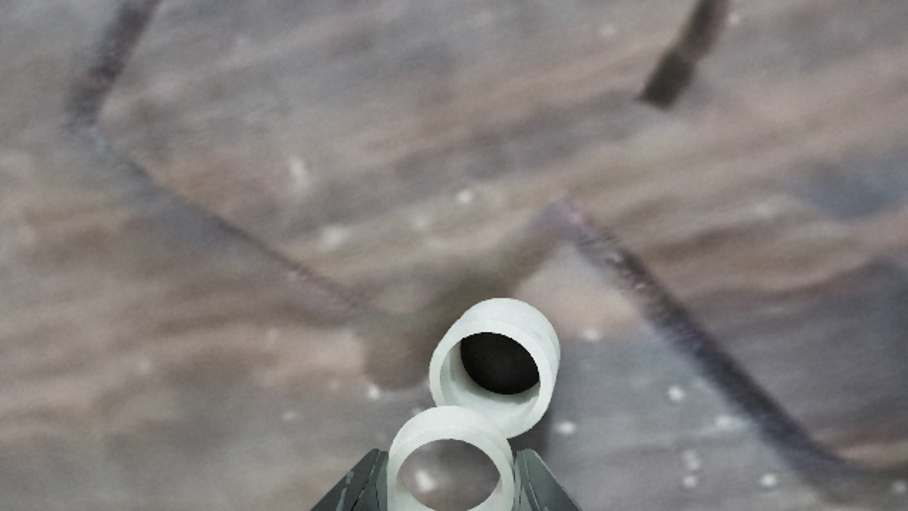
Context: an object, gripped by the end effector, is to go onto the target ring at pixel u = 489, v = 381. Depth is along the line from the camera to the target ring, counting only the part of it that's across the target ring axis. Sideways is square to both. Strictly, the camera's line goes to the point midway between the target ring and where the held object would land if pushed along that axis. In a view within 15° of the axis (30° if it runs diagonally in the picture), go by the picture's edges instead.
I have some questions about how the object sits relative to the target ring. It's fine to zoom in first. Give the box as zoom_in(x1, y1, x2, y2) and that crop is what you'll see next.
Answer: zoom_in(230, 151, 590, 511)
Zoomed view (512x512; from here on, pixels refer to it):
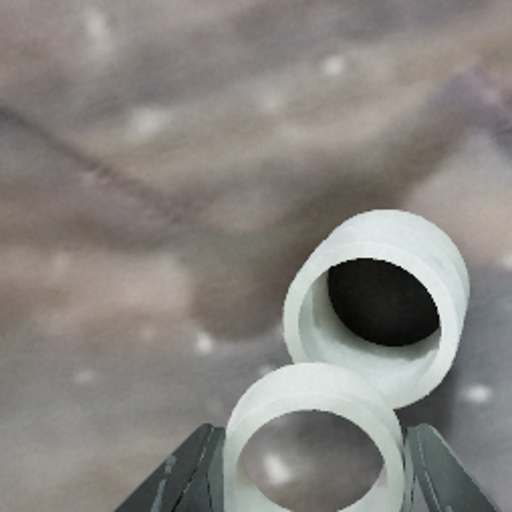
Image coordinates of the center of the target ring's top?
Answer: [368, 327]
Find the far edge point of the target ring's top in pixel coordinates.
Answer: [333, 402]
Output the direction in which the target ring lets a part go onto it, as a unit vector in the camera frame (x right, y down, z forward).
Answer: [0.19, -0.19, 0.96]
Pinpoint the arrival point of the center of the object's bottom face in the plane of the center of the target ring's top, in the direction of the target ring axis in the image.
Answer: [319, 436]
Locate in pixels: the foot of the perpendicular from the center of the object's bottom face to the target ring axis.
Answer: [364, 336]
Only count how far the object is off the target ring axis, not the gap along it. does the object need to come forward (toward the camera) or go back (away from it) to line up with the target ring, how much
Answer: forward, 15 mm
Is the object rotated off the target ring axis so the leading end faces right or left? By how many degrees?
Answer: 7.7 deg left
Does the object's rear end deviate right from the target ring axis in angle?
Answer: yes
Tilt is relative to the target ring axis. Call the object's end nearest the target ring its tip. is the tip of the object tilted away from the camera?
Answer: yes
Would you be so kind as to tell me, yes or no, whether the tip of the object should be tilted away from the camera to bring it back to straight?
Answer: No
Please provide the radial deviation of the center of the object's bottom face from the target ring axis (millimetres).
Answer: 15
